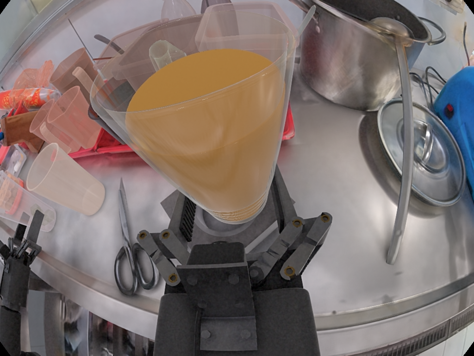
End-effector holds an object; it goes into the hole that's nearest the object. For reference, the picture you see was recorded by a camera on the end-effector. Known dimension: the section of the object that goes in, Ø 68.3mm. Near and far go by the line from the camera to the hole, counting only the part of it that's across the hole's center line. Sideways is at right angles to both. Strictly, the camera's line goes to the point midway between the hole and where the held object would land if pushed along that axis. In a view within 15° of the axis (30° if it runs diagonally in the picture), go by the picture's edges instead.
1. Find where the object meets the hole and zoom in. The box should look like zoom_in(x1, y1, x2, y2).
zoom_in(140, 0, 410, 270)
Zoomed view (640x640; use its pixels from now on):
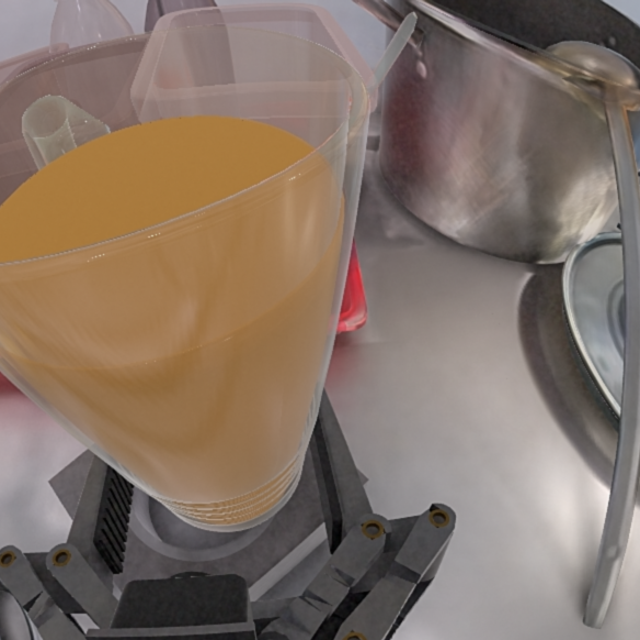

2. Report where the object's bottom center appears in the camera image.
(227, 461)

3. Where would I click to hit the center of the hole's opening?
(198, 475)

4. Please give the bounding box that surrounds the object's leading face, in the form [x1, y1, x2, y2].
[157, 398, 300, 532]

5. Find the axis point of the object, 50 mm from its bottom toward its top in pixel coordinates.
(208, 405)

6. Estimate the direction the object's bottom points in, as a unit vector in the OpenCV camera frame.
[0.13, 0.45, 0.88]

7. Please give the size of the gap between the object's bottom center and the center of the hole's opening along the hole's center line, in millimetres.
15 mm

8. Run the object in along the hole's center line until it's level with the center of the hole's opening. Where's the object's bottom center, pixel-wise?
(232, 473)

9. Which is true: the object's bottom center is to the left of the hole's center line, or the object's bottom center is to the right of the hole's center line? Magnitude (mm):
Right, 14 mm

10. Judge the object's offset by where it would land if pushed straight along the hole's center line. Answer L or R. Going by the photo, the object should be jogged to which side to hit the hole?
L

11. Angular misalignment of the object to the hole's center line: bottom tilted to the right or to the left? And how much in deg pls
Left, 1 degree

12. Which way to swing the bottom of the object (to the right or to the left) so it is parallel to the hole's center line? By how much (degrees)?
Right, 1 degree

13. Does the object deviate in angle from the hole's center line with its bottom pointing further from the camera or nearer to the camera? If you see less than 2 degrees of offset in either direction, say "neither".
neither
